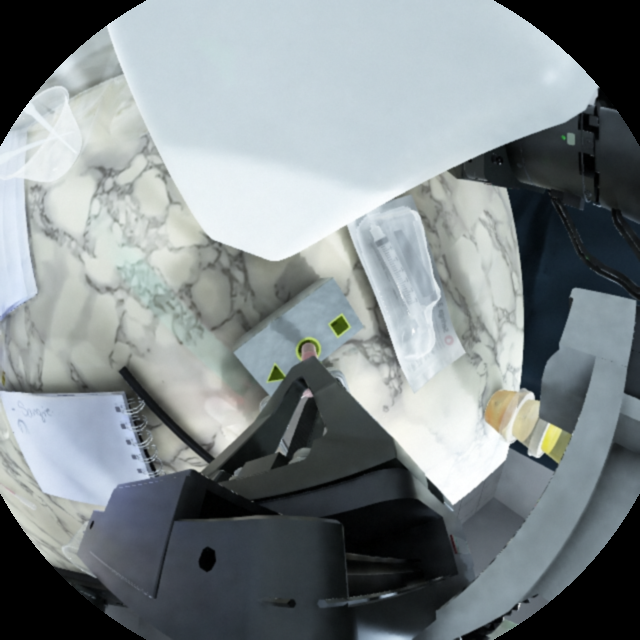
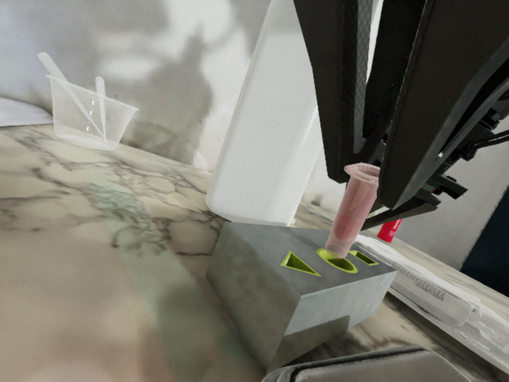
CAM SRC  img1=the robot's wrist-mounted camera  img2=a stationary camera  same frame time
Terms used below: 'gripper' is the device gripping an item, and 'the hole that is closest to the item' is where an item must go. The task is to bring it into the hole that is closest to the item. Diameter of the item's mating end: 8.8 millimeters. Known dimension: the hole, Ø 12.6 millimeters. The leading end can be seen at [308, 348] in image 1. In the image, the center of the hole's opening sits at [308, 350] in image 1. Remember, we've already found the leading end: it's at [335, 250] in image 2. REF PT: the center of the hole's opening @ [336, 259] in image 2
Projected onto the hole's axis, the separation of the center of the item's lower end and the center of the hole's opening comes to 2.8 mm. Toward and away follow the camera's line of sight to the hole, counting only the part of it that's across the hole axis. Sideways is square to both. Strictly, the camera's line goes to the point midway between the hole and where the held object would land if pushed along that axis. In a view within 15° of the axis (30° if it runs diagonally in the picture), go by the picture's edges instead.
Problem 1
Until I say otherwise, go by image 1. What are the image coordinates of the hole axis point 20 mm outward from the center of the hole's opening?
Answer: [319, 359]

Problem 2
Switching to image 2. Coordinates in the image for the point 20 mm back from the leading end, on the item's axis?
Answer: [355, 205]

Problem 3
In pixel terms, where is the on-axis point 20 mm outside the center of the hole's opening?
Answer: [359, 211]

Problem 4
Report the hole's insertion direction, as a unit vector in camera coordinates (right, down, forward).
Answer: [-0.35, 0.92, 0.17]

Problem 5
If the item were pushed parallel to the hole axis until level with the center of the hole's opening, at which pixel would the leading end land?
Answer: [332, 256]

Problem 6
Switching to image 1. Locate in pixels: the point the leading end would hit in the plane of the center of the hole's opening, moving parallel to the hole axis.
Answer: [307, 347]

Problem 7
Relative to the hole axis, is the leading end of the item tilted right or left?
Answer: right

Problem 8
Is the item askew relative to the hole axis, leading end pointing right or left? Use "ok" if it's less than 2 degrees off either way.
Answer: right

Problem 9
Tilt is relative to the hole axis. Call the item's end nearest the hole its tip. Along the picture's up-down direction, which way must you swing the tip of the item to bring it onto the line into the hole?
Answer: Downward

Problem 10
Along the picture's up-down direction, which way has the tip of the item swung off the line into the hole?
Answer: Upward

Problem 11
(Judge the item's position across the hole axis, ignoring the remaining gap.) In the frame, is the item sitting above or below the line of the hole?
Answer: Above

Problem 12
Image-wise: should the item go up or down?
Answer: Down

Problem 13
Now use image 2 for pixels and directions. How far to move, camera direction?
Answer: 1.0 mm toward the camera.

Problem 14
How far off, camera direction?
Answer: 1.0 mm too far from the camera.

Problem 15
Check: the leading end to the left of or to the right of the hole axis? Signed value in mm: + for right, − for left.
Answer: -1.6
